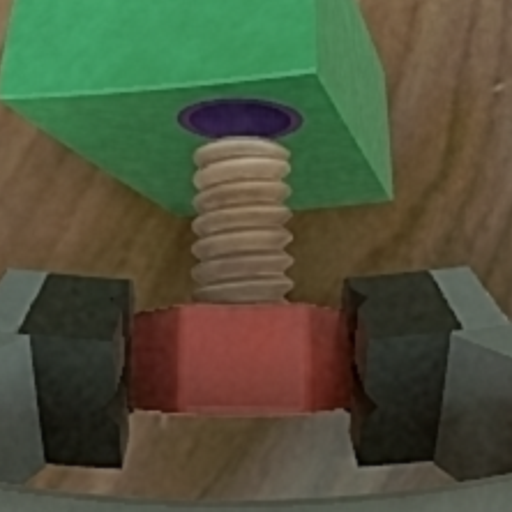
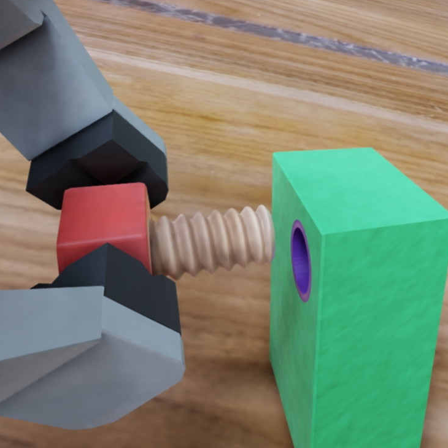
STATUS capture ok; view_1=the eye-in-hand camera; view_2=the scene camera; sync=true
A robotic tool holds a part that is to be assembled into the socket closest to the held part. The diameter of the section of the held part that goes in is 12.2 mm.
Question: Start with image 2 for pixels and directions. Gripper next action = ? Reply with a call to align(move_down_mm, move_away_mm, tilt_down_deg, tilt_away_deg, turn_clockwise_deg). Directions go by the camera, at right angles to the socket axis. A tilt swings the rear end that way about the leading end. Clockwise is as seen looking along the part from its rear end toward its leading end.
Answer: align(6.2, 7.8, -1, 1, 0)
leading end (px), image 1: [241, 148]
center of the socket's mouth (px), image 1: [240, 121]
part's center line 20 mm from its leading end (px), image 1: [242, 302]
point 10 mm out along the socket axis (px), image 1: [238, 187]
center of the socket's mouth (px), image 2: [300, 260]
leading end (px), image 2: [269, 234]
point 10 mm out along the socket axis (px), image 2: [254, 267]
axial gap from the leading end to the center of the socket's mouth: 7.4 mm
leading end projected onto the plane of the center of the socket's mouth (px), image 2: [306, 229]
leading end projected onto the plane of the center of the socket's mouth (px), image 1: [243, 95]
